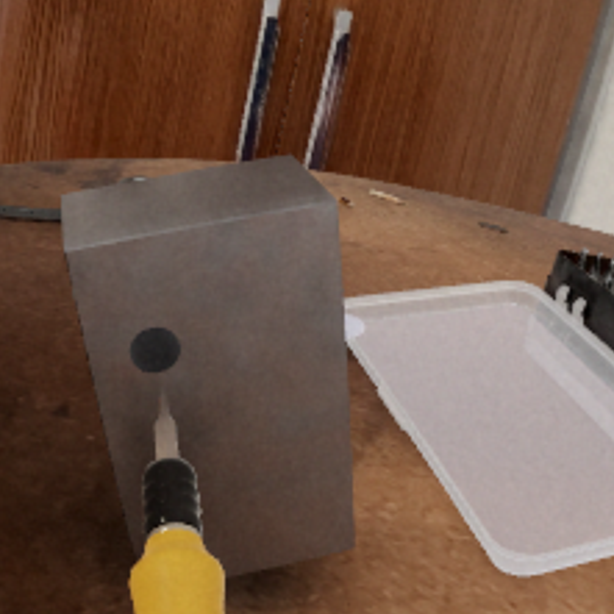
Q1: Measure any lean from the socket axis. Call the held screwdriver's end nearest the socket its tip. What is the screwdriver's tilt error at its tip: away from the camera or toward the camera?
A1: The tip is off by 14° toward the camera.
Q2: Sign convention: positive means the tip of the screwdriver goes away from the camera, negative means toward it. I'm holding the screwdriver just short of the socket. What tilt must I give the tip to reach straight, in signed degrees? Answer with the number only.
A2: 14
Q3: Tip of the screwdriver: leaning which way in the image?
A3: Right
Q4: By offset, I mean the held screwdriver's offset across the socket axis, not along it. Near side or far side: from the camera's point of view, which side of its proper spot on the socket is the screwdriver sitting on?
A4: Far side
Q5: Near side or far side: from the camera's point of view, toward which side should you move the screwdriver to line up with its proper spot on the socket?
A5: Near side
